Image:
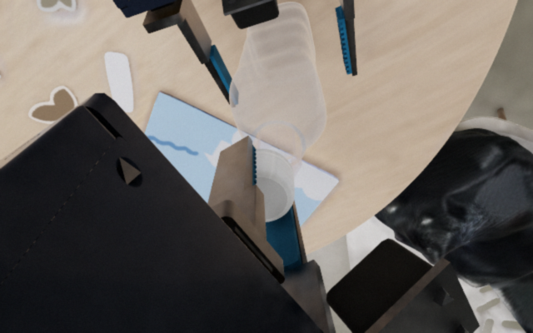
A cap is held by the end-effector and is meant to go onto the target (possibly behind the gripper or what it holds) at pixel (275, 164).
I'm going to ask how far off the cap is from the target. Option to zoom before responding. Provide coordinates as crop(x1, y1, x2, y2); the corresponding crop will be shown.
crop(190, 90, 330, 230)
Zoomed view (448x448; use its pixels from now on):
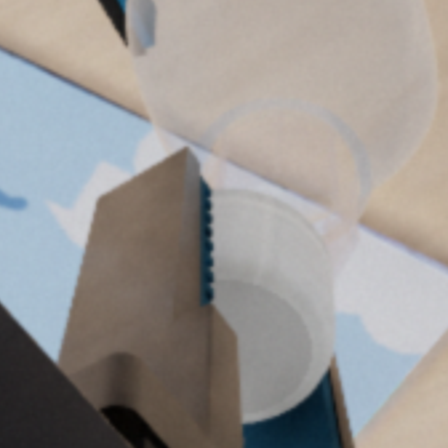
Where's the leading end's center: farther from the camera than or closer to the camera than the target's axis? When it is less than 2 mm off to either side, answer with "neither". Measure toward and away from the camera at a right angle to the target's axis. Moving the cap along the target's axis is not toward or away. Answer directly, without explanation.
farther
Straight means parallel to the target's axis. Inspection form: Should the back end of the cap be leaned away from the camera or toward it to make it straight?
The back end should be leaned 5° away from the camera.
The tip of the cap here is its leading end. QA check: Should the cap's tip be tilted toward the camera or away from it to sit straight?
The tip should be tilted 5° toward the camera.
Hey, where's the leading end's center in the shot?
[232, 266]
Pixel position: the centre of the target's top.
[275, 240]
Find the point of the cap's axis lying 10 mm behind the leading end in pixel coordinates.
[228, 302]
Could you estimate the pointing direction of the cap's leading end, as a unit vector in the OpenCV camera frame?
[0.05, -0.55, 0.83]
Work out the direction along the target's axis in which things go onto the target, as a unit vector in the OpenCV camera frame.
[0.05, -0.63, 0.78]
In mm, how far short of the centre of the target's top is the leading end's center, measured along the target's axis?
4.3 mm
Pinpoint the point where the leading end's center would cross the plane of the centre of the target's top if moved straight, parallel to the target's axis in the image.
[234, 249]
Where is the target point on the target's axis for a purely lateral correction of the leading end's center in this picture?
[274, 256]
